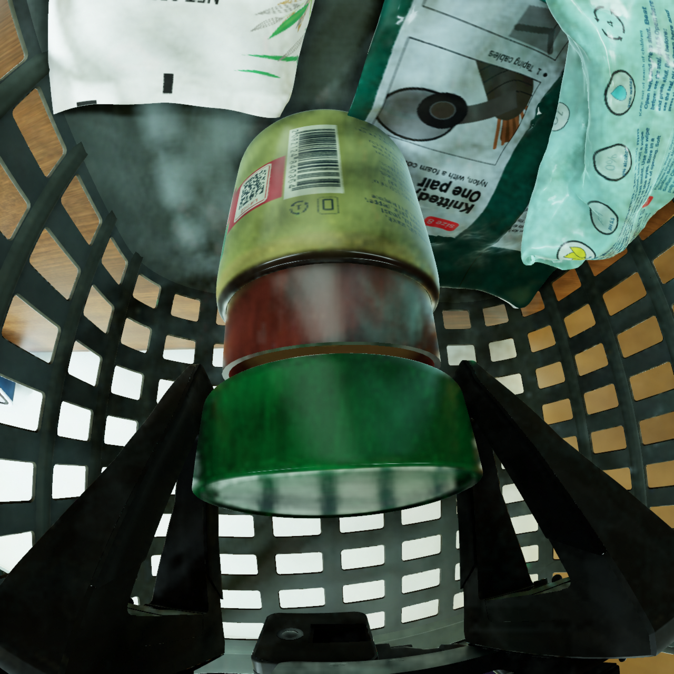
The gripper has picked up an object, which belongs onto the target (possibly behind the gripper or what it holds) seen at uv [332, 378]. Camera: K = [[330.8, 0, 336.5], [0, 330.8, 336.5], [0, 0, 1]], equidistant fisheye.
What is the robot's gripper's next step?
Swing the object's tail end 17° to the far side, pivoting on its leading end. Shift the object 2.4 mm to the far side. Then guide it straight on.
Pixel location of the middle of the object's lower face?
[334, 426]
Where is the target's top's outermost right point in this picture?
[437, 372]
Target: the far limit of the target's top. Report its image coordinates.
[333, 398]
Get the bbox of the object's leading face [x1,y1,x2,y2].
[202, 352, 462, 461]
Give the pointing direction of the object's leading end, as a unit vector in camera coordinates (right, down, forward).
[-0.05, -0.79, 0.61]
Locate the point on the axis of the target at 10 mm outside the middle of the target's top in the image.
[333, 415]
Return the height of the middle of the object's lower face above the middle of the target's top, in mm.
13.2
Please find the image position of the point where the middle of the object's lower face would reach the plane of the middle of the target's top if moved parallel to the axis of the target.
[331, 376]
